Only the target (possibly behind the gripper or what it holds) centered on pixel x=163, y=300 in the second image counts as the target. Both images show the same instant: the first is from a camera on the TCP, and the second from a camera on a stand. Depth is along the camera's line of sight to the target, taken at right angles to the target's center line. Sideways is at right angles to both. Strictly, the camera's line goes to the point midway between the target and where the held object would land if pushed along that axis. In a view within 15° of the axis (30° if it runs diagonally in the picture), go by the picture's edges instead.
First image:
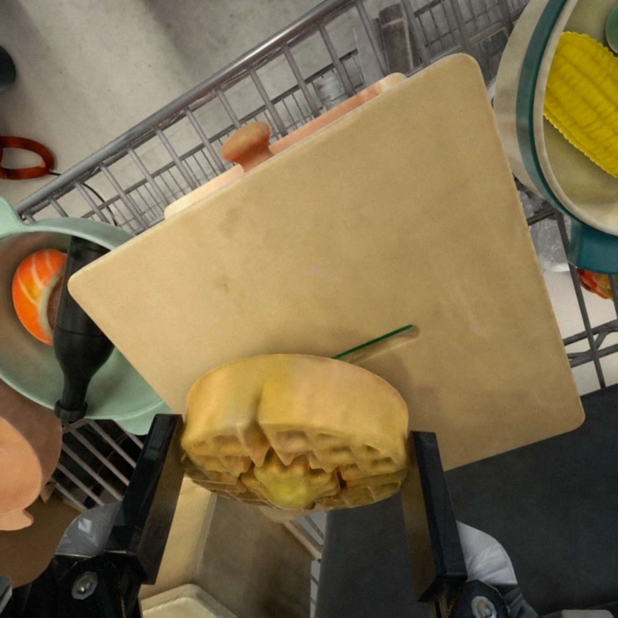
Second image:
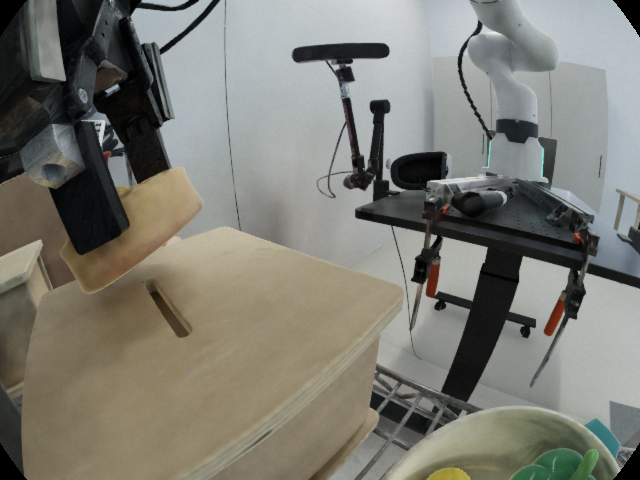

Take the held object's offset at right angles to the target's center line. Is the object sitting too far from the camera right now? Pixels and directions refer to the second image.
Yes
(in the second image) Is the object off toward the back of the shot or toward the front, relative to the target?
Toward the back
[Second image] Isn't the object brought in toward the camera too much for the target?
No
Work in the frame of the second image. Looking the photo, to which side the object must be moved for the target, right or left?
Right
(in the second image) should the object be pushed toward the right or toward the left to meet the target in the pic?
toward the right
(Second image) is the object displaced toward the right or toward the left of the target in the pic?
toward the left
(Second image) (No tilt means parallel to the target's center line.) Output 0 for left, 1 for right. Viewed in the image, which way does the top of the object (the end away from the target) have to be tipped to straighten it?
1
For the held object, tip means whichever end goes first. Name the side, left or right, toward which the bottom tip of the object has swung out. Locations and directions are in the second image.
right
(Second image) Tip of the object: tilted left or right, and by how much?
Right by 19°
